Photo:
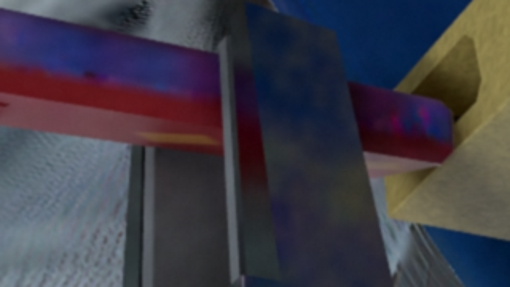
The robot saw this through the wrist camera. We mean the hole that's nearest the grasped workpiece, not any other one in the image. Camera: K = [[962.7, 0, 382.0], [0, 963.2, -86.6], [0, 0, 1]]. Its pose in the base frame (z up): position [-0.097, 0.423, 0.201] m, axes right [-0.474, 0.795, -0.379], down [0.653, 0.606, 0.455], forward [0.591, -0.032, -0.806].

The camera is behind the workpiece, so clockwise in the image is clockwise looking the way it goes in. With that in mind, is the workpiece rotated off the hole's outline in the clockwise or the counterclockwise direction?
It's rotated off in the clockwise direction.
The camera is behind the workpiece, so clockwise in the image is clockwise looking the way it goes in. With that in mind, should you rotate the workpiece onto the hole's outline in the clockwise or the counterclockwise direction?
Rotate it in the counterclockwise direction.
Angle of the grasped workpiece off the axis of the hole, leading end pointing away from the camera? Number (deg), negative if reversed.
11
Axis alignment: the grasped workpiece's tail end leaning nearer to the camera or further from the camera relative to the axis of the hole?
nearer
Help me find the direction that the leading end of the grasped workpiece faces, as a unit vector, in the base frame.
[0.13, 0.77, -0.62]
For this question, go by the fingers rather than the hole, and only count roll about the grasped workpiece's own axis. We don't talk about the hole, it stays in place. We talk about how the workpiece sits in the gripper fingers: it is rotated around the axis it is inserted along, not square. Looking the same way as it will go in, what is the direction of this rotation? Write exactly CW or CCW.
CW
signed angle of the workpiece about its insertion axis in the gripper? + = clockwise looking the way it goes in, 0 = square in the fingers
+25°
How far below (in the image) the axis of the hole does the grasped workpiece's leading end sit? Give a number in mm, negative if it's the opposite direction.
7
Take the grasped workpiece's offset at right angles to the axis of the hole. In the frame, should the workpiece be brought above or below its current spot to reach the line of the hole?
Above
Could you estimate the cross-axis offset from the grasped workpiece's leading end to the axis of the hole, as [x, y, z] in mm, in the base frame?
[-4.7, -3.0, -5.0]
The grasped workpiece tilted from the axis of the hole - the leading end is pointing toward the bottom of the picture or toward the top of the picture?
up
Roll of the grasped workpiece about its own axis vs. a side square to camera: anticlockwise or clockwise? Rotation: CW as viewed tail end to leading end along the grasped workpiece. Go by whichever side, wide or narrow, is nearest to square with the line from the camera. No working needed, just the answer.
anticlockwise
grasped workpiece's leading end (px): [415, 142]
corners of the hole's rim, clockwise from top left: [471, 26], [484, 93], [403, 175], [396, 109]
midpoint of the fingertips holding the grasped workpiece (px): [230, 96]
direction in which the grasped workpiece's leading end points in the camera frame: [0.79, 0.27, 0.55]
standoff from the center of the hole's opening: 2 mm
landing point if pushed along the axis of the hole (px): [427, 145]
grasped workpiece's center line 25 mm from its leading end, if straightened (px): [281, 112]
